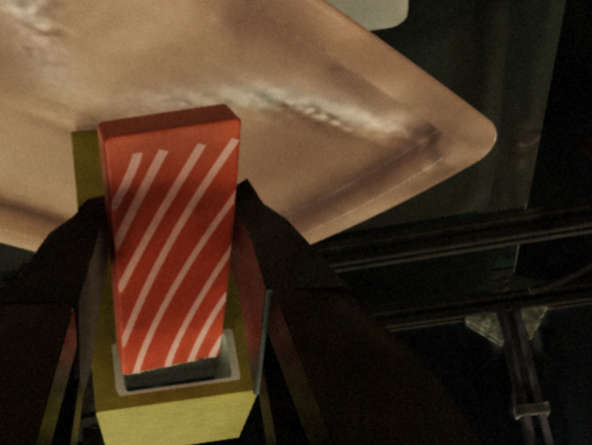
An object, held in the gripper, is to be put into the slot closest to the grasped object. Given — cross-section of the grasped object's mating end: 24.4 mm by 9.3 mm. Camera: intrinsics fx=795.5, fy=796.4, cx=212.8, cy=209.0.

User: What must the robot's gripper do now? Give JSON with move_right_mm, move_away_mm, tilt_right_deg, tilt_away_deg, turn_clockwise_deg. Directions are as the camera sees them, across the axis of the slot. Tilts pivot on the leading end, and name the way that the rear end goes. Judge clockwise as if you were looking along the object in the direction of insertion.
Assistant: {"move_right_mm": 2.1, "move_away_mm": -1.5, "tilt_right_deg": 1, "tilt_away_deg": -13, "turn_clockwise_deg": 5}
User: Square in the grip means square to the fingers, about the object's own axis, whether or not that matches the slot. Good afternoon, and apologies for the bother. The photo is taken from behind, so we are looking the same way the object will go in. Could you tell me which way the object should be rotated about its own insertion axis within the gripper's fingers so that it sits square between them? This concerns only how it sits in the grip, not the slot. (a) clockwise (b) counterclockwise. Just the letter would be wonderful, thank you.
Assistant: a
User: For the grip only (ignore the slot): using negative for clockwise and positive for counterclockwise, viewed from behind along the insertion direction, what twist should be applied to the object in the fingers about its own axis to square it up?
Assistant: -12°
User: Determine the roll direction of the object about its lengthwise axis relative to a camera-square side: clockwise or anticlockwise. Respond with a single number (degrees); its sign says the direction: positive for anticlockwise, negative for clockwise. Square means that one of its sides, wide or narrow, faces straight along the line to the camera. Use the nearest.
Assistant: 13
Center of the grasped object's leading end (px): (168,351)
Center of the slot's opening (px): (175,361)
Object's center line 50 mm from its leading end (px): (168,222)
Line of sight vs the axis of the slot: 17°
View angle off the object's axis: 30°
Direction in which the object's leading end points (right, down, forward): [-0.05, 0.65, 0.76]
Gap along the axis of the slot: 3 mm
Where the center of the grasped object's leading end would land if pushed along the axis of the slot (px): (167,355)
